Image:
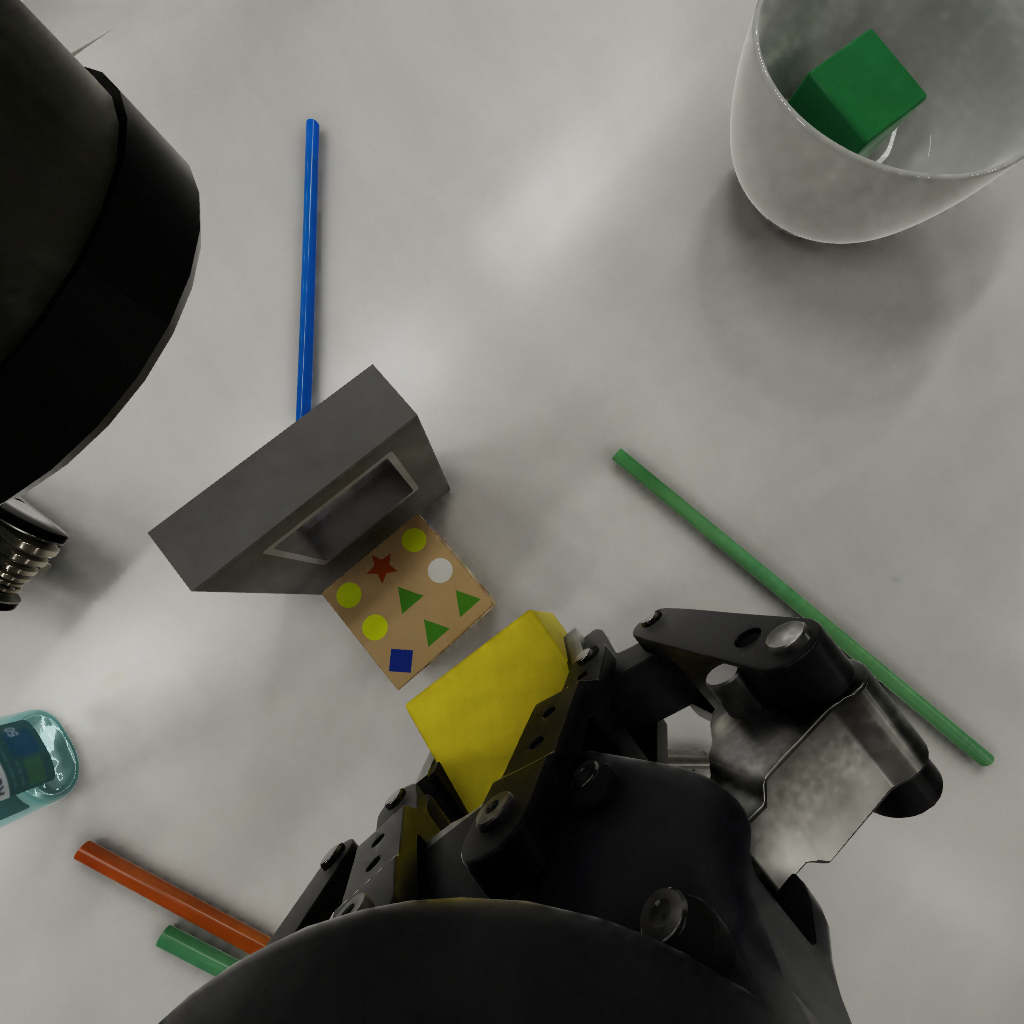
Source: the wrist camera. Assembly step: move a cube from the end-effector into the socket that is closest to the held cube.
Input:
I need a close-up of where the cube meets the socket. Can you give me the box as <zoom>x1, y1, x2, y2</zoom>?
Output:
<zoom>40, 130, 600, 690</zoom>
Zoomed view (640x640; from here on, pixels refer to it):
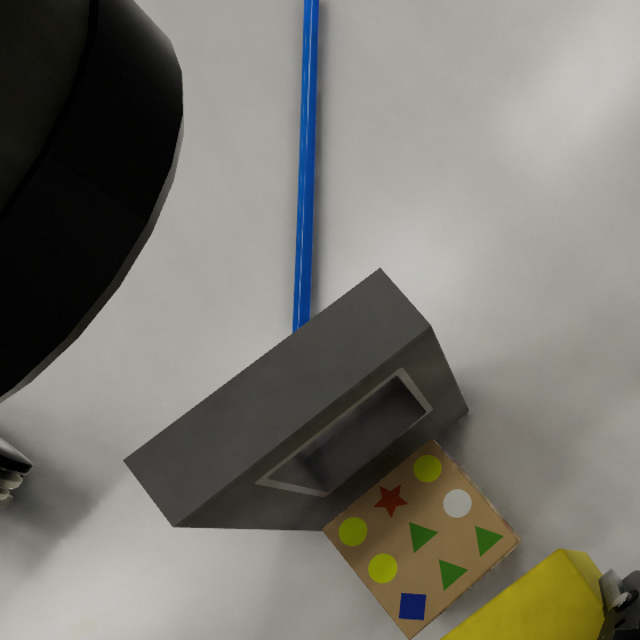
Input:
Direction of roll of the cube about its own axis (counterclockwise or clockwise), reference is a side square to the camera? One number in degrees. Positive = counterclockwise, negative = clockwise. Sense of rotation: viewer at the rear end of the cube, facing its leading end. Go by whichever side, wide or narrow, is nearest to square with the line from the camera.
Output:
14
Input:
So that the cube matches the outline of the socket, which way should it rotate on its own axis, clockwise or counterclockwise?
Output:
clockwise
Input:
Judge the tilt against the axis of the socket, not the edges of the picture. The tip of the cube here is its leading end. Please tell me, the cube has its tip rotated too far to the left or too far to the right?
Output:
Too far to the right.
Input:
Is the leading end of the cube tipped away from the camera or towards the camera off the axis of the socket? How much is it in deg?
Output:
10° away
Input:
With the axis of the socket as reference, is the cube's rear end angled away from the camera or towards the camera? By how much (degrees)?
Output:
10° towards
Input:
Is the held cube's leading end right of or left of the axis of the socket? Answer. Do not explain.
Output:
right
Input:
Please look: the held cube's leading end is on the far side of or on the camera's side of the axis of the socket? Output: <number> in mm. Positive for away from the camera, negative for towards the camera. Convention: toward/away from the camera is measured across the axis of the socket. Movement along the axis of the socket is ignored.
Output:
-17.6
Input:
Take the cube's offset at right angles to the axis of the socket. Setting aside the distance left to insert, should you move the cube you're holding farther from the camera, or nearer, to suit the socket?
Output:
Farther
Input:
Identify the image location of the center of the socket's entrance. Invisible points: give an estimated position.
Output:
[358, 440]
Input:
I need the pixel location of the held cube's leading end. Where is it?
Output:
[511, 596]
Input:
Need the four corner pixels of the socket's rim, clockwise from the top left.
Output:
[265, 478], [397, 374], [426, 412], [328, 492]
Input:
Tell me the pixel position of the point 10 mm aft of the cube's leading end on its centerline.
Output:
[530, 624]
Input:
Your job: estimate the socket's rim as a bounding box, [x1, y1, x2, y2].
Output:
[265, 374, 426, 492]
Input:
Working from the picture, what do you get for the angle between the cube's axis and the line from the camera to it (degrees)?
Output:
84
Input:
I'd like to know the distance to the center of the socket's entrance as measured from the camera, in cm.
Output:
20.0 cm
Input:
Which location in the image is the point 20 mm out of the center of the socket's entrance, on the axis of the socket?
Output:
[393, 482]
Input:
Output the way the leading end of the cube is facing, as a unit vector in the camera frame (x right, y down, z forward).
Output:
[-0.57, -0.76, 0.31]
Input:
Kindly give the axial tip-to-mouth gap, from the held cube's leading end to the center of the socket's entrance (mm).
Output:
76.0
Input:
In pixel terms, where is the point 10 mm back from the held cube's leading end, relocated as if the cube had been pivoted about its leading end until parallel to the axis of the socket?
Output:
[532, 621]
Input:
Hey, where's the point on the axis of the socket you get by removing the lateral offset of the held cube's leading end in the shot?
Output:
[495, 606]
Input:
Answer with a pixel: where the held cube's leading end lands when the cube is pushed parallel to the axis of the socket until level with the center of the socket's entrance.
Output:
[361, 415]
